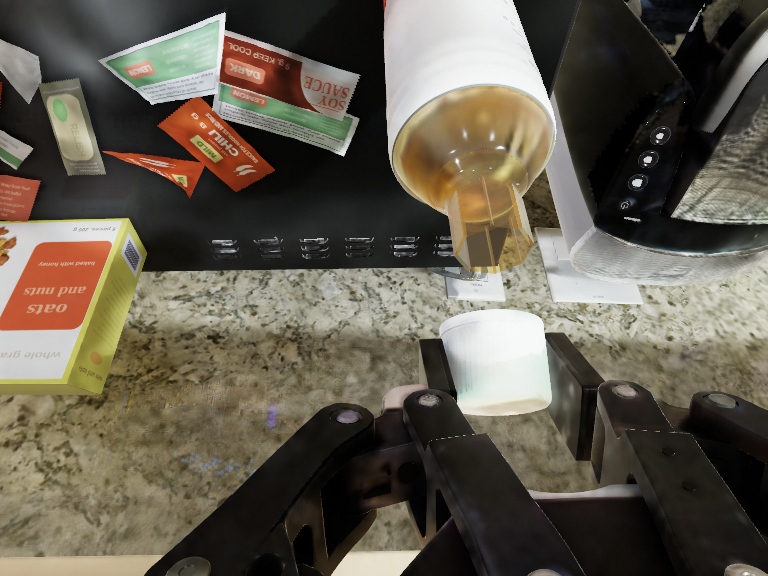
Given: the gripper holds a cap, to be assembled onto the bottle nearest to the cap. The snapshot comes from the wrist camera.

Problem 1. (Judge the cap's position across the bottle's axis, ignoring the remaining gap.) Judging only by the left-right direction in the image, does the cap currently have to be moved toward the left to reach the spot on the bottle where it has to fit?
No
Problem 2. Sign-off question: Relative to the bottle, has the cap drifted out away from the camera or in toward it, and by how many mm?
Out away from the camera, 1.8 mm
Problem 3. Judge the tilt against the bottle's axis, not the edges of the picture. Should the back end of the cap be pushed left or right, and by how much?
Right, 6.4°
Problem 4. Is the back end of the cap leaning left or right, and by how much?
Left, 6.4°
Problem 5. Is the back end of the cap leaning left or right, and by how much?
Left, 6.4°
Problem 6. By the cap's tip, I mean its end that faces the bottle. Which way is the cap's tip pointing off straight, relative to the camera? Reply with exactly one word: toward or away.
toward
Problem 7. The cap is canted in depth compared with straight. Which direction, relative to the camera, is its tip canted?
Toward the camera
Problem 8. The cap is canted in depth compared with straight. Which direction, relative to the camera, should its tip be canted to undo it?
Away from the camera
